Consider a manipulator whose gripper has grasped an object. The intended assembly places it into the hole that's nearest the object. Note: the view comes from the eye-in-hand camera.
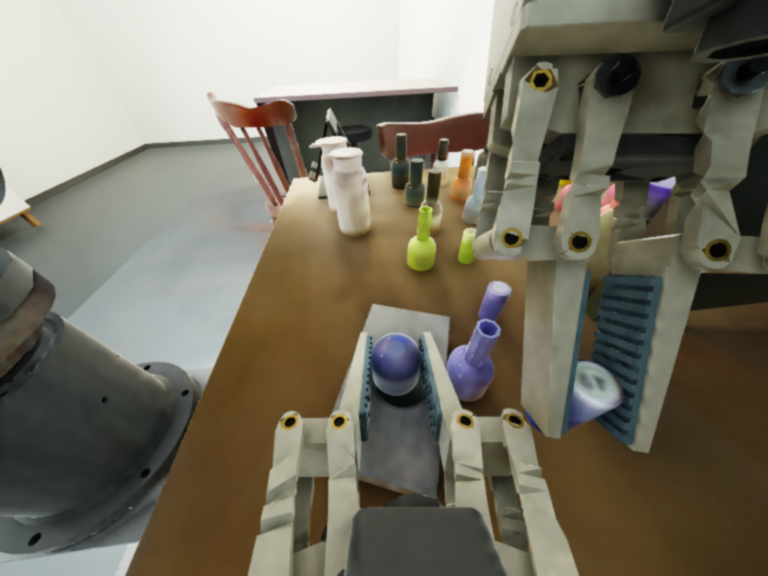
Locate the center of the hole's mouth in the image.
(402, 378)
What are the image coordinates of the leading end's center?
(395, 372)
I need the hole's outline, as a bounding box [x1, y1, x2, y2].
[374, 353, 430, 407]
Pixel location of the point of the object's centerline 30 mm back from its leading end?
(395, 351)
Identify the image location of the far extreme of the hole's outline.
(402, 353)
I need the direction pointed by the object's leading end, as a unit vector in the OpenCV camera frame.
[0.03, 0.66, 0.75]
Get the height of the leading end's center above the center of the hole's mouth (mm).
0.9 mm
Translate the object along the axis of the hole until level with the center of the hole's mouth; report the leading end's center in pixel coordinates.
(395, 373)
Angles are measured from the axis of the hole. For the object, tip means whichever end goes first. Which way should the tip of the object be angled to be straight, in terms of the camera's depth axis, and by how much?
Toward the camera, 4°
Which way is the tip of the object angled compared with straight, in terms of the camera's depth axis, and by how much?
Away from the camera, 4°
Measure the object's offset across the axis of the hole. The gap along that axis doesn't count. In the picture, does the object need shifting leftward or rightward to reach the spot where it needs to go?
It needs shifting rightward.
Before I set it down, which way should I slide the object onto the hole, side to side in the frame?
Right
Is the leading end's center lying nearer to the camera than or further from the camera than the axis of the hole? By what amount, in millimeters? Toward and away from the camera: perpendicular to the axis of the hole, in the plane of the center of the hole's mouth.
Further, 3.1 mm
